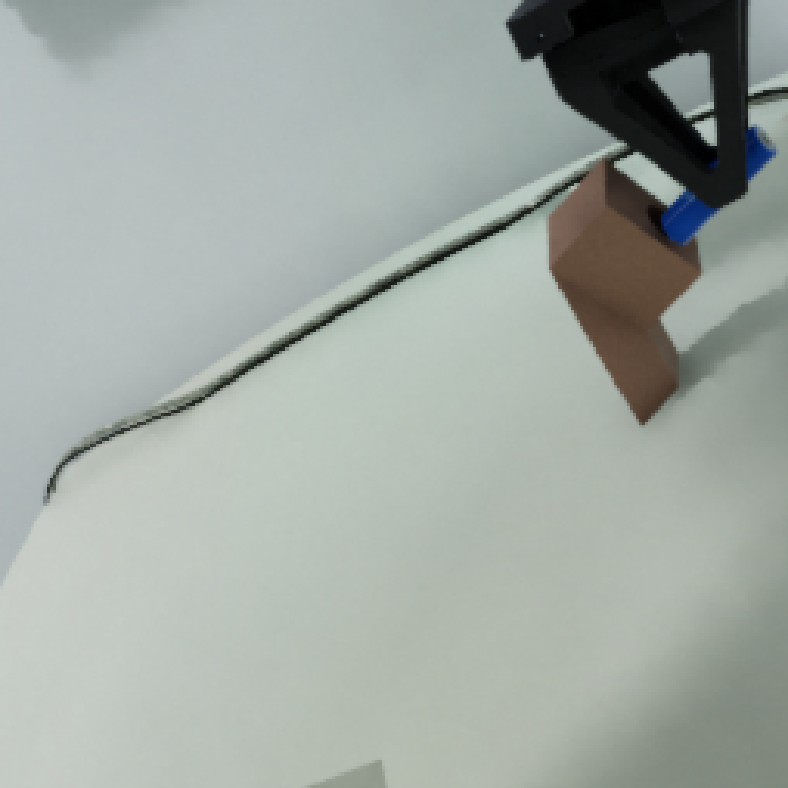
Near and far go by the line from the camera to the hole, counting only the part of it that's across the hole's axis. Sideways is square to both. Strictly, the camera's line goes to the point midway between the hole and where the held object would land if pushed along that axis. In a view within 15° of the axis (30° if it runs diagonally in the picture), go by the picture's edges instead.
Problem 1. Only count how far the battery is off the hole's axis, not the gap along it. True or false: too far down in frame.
True
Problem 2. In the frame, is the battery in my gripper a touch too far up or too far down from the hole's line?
down
